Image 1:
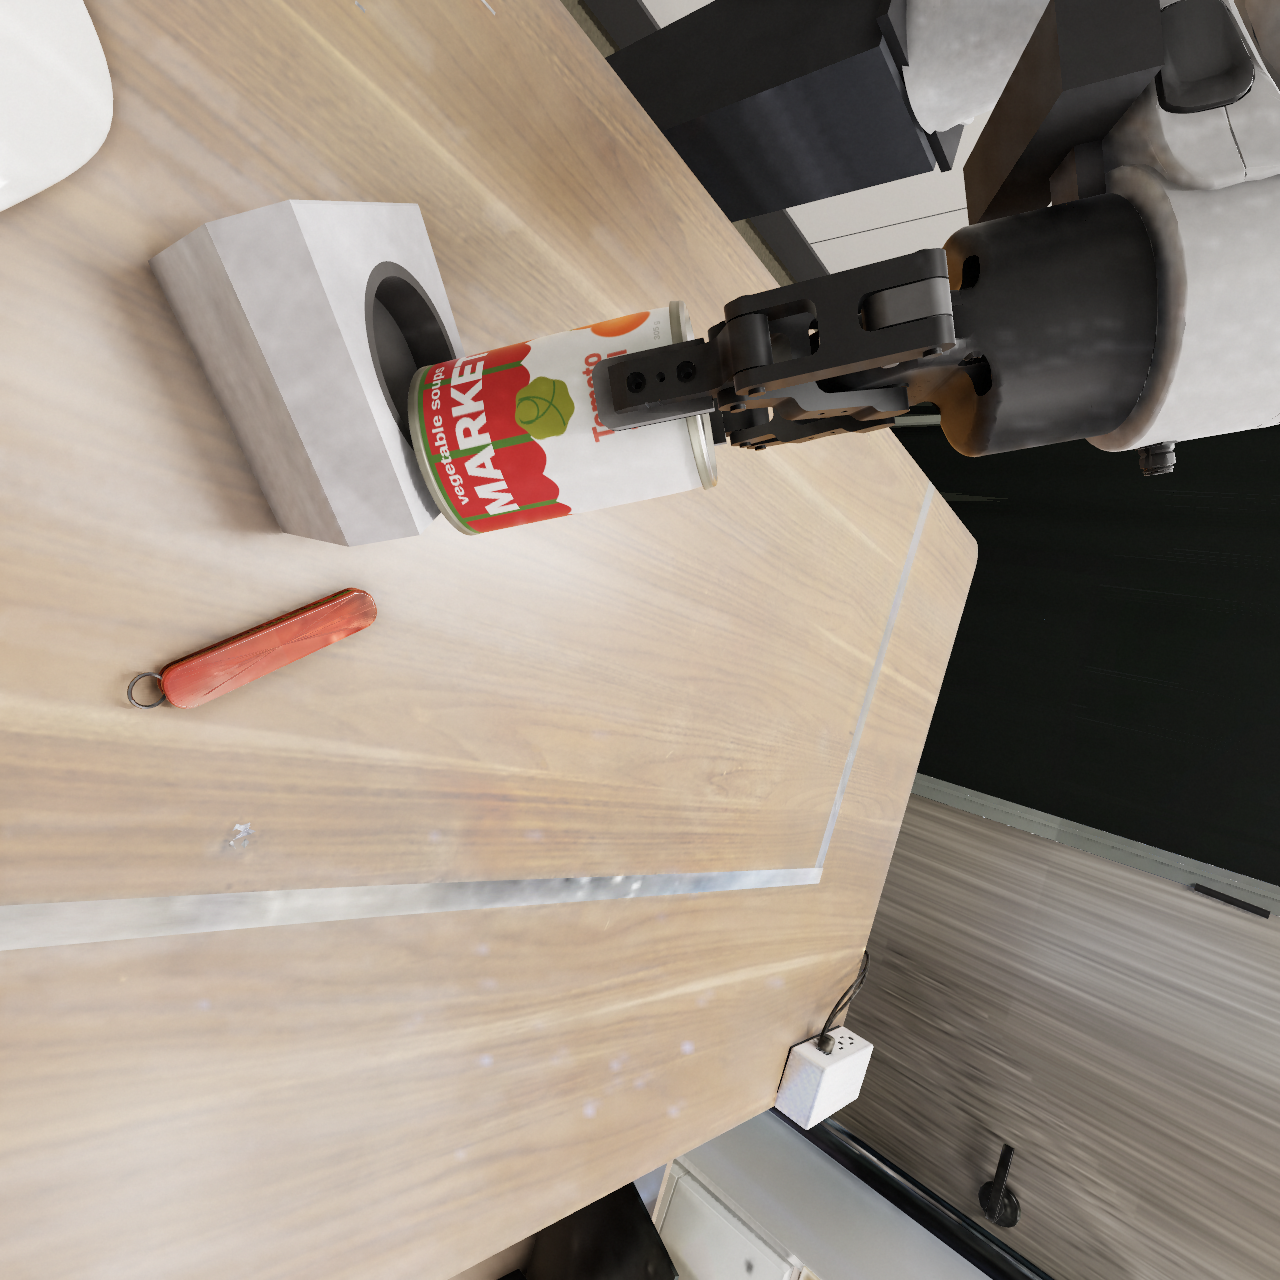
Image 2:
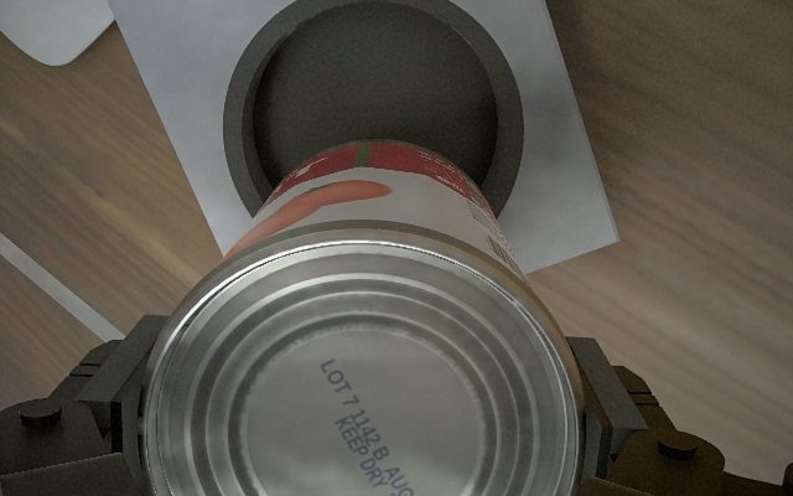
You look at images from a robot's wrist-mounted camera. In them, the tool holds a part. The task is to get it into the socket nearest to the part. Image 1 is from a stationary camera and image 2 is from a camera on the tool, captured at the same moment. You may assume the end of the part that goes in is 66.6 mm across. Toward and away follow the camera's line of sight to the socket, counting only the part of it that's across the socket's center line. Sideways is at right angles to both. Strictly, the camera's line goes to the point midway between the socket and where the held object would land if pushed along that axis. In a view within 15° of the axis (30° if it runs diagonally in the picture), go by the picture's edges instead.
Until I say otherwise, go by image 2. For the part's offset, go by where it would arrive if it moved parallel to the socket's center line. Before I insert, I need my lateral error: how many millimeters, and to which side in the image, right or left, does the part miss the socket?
1 mm, right

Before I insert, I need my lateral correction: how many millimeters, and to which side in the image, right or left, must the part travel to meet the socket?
1 mm, left

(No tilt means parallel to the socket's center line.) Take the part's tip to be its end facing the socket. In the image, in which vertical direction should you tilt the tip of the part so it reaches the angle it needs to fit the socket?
Up

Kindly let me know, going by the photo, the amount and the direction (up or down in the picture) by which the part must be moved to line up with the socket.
Up, 32 mm

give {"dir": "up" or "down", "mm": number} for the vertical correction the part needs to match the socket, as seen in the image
{"dir": "up", "mm": 32}
